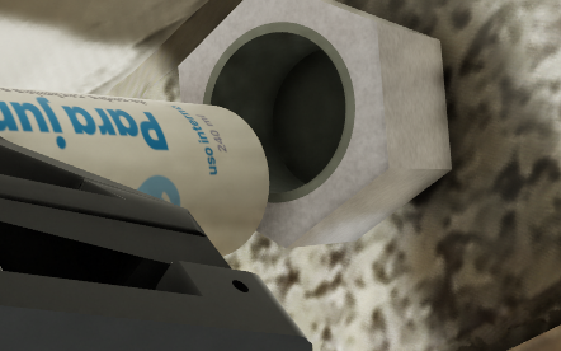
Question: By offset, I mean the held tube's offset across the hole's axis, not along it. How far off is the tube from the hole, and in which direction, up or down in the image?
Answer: 22.3 mm down
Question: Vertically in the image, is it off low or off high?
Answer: Low
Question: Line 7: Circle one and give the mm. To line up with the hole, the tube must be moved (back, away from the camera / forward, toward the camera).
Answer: Forward, toward the camera, 16.2 mm
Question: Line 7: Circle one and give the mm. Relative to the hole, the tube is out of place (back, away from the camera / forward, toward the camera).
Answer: Back, away from the camera, 16.2 mm
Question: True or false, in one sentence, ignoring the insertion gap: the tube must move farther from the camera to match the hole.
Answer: False, it must not move farther from the camera.
